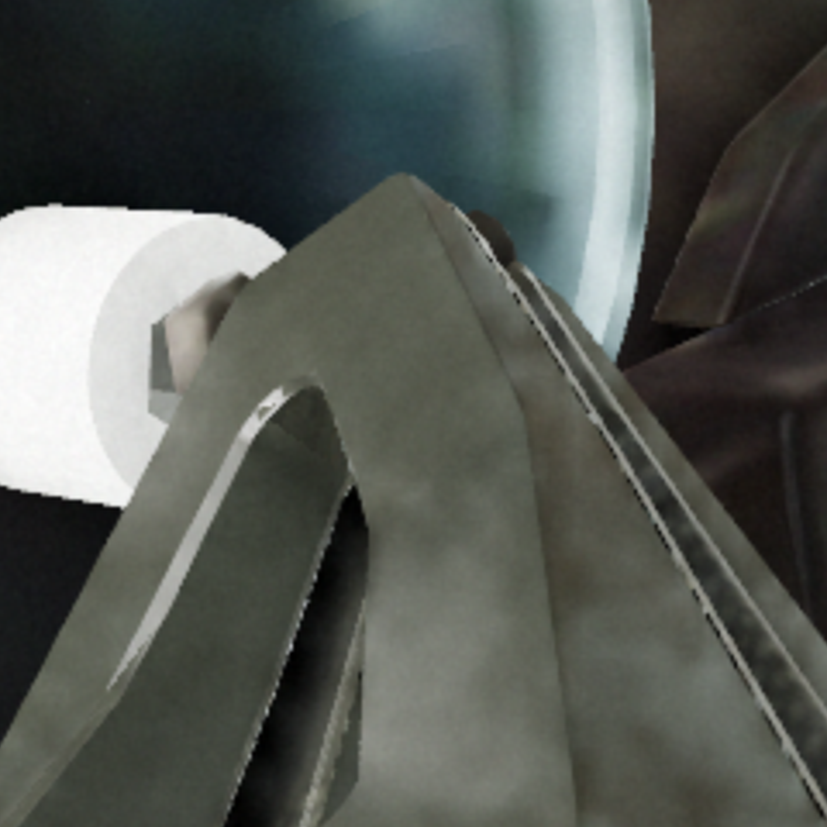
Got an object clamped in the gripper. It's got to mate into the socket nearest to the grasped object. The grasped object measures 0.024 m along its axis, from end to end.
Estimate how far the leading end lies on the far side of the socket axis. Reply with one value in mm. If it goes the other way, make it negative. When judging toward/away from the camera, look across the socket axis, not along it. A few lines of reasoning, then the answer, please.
Leading end at (215, 356), socket at (208, 365)
Gap along the axis ≈ 3.2 mm
Pushed straight in, it lands at (183, 353)
Its miss has a component of 26.2 px closer to the camera
Scale that way ≈ 12.81 px/mm
Offset = 26.2 / 12.81 = 2.0 mm
So: -2.0

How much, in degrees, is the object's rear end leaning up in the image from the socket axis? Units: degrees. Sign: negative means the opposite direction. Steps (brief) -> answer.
Leading end at (215, 356)
10 mm back along its center line: (320, 314)
If it were straight, that would be at (319, 367)
The difference has a component of 52.8 px up in the image
At about 17.17 px/mm, that's 52.8 / 17.17 = 3.1 mm
Its rear end leans asin(3.1 / 10) = 18° that way, so its leading end points down in the image
So: 18
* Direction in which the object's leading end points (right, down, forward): [-0.69, 0.34, 0.64]
